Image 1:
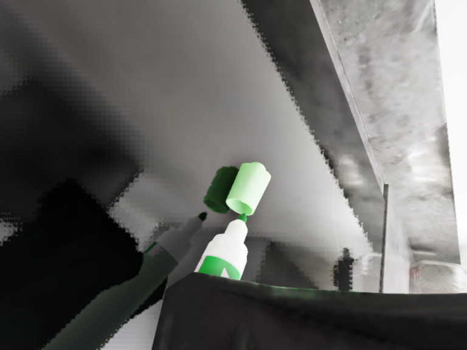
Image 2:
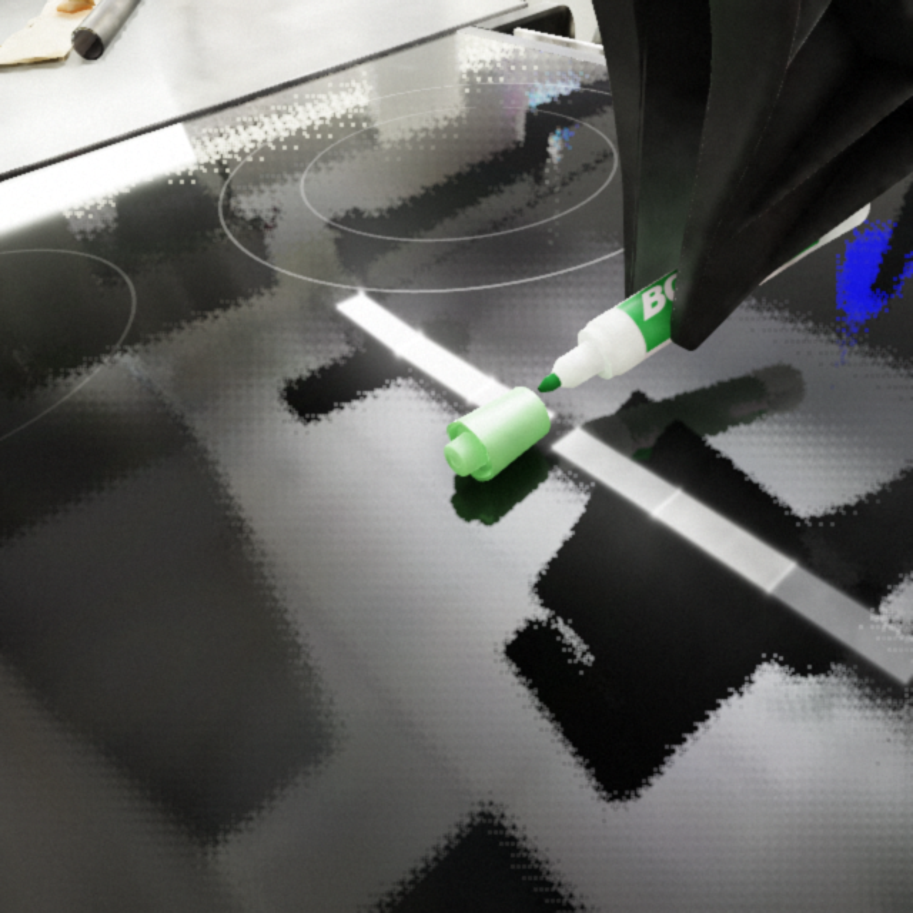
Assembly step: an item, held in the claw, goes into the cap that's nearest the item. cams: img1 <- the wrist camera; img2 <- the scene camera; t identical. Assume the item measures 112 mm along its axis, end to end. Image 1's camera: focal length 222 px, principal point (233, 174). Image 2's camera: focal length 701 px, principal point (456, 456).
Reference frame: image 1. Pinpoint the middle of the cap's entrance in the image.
(239, 207)
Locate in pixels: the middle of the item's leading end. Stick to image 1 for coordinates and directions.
(244, 214)
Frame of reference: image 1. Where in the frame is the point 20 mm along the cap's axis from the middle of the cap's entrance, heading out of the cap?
(222, 242)
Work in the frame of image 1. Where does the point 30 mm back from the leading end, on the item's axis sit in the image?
(220, 268)
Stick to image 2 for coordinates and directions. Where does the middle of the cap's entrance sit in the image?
(530, 411)
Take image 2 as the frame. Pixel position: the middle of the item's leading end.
(539, 390)
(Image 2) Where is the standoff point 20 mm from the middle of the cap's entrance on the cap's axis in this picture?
(579, 378)
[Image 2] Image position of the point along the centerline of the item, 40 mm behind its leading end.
(653, 318)
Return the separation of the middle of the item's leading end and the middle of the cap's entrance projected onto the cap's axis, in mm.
3.9 mm
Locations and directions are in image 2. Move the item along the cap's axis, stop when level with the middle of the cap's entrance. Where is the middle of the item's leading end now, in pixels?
(529, 396)
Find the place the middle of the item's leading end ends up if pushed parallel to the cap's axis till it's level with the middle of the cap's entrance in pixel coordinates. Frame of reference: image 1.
(247, 207)
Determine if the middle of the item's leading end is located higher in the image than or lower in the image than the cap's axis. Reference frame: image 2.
Higher
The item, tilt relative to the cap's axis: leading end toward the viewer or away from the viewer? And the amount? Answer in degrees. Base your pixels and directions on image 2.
Away, 16°
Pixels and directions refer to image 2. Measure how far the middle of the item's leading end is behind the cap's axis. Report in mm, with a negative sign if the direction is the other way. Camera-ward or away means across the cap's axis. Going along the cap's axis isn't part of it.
-3.6
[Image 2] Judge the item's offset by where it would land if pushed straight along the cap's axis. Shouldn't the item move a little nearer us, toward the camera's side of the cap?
No
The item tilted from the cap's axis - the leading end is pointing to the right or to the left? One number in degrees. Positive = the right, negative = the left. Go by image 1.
0
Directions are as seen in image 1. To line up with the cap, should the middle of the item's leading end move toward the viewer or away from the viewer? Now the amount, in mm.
Away, 3.4 mm
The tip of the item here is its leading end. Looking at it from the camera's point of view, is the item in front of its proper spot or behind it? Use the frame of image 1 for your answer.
front
